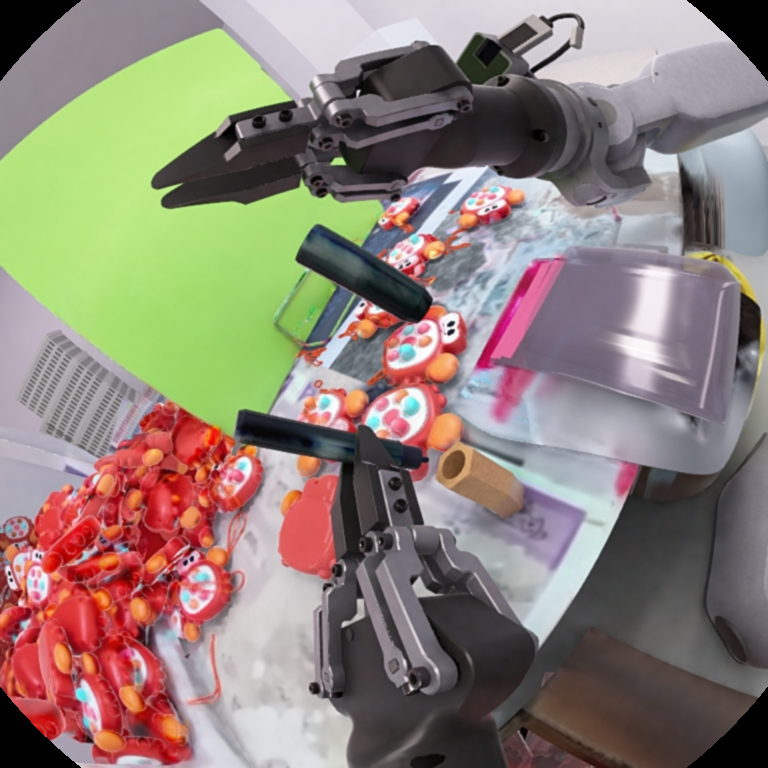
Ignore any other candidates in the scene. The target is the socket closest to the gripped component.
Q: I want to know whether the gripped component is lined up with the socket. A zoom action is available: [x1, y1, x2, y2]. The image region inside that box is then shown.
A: [300, 350, 500, 550]
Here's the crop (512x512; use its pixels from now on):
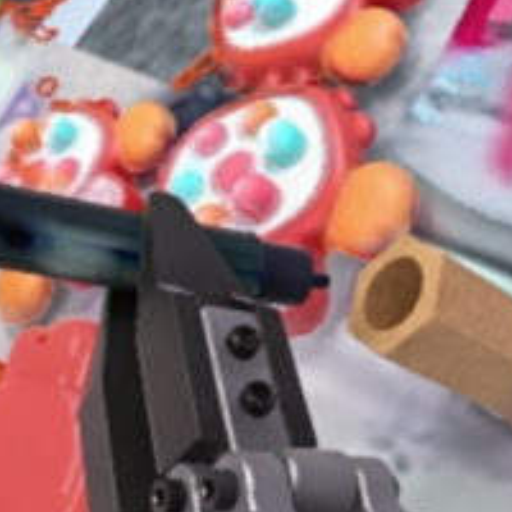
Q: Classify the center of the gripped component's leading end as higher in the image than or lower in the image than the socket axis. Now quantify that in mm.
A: 5 mm lower
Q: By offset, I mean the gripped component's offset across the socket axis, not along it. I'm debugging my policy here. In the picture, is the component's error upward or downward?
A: Downward
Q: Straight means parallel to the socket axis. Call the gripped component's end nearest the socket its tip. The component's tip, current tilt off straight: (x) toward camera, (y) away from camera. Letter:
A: y
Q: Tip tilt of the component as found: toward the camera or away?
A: As found, the tip is tilted 2° away from the camera.
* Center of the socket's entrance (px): (392, 293)
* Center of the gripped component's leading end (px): (329, 282)
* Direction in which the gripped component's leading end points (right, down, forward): [0.87, 0.24, 0.44]
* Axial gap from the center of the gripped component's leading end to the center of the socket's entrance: 19 mm
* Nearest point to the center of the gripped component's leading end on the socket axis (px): (333, 260)
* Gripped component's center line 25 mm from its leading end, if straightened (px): (239, 233)
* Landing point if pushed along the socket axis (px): (389, 314)
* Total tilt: 16°
